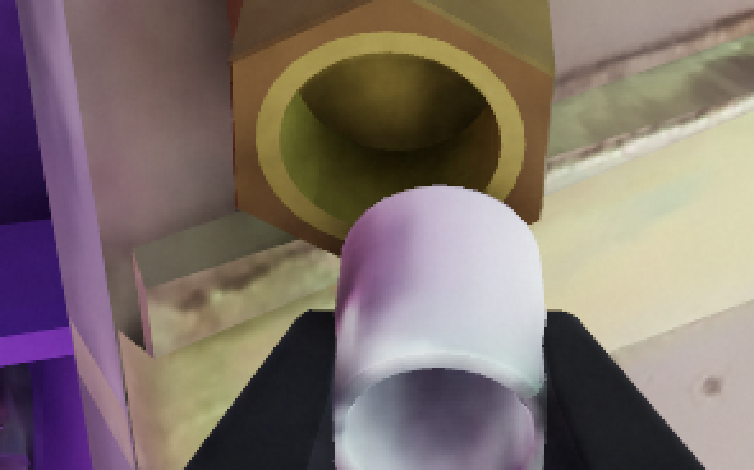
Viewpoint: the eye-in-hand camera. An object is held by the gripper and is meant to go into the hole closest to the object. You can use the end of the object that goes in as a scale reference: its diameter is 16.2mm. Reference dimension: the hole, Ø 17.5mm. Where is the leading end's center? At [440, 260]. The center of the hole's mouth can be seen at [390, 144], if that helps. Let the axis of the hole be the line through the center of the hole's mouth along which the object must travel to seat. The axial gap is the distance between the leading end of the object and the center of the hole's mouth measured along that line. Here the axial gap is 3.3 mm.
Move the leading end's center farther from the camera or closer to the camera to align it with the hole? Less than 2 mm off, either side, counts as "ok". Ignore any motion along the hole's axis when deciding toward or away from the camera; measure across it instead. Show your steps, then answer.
Leading end at [440, 260], hole at [390, 144]
Gap along the axis ≈ 3.3 mm
Pushed straight in, it lands at [440, 232]
Its miss has a component of 85.7 px farther from the camera
Scale that way ≈ 9.77 px/mm
Offset = 85.7 / 9.77 = 8.8 mm
So: closer
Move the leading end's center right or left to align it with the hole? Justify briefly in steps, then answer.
Leading end at [440, 260], hole at [390, 144]
Gap along the axis ≈ 3.3 mm
Pushed straight in, it lands at [440, 232]
Its miss has a component of 54.1 px right
Scale that way ≈ 12.43 px/mm
Offset = 54.1 / 12.43 = 4.4 mm
So: left
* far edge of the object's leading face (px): [436, 332]
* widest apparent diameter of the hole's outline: 222 px
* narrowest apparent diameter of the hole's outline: 177 px
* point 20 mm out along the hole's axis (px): [377, 329]
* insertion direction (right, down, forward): [0.03, -0.48, 0.88]
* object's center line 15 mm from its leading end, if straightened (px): [438, 406]
